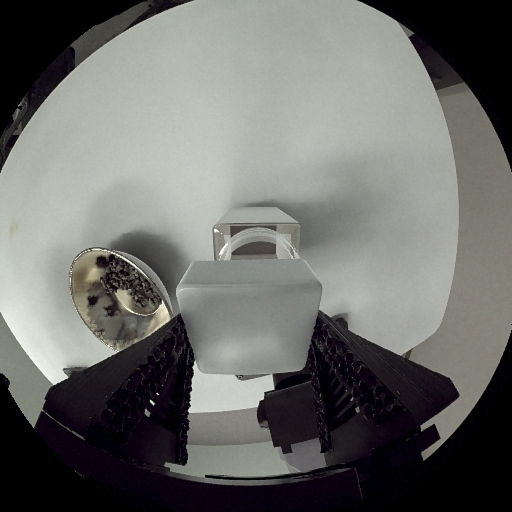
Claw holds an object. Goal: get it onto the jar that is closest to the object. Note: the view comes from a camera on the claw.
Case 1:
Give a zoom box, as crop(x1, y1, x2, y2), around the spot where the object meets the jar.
crop(190, 180, 360, 350)
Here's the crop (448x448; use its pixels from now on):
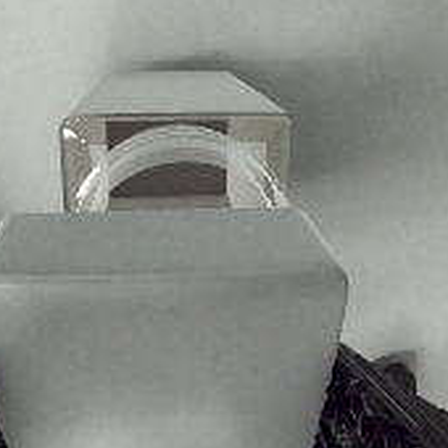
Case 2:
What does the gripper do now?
Shift the object 0.71 cm right and 1.16 cm towards the camera. Then guide it straight on.
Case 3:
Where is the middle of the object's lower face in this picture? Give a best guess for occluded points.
(157, 339)
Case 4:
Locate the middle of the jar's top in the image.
(184, 262)
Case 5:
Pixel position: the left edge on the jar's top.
(67, 270)
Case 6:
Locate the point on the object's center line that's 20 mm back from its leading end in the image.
(159, 406)
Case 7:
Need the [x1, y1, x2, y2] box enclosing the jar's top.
[66, 147, 298, 356]
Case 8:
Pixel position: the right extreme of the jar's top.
(299, 252)
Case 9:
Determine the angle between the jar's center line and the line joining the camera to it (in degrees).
27°
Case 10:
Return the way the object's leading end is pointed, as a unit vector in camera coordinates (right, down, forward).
[-0.05, -0.37, 0.93]
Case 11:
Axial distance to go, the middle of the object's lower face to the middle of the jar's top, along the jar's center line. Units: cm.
1.22 cm
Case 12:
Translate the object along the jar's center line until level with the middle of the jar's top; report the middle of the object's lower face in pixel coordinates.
(156, 309)
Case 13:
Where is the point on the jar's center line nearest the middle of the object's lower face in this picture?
(188, 290)
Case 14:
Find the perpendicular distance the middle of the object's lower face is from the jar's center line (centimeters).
1.36 cm
